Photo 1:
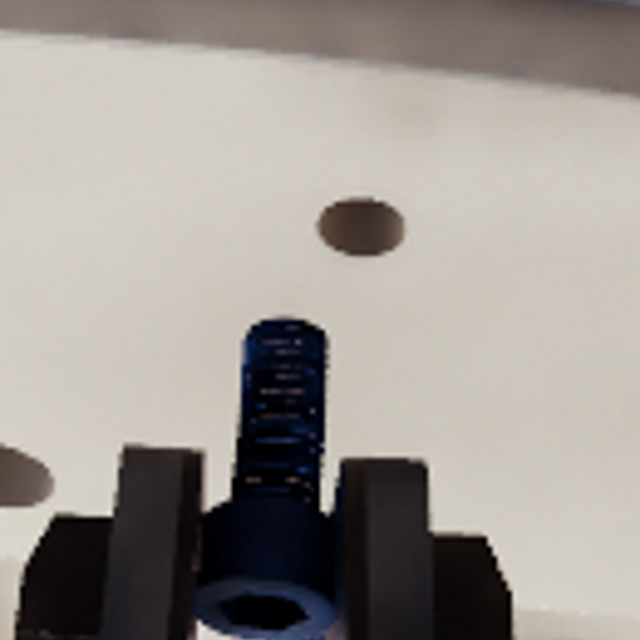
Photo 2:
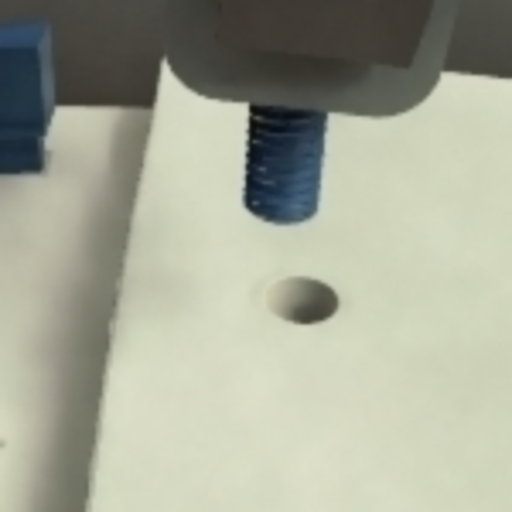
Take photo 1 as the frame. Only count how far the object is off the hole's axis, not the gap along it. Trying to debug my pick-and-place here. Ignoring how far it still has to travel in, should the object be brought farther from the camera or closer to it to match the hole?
Farther
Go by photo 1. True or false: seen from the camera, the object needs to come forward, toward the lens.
False
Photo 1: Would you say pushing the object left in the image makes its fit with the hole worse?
Yes
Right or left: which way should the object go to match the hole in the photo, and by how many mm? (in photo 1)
Right, 6.4 mm
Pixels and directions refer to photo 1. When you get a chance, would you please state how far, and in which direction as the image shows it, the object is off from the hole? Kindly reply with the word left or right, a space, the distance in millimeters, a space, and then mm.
left 6.4 mm
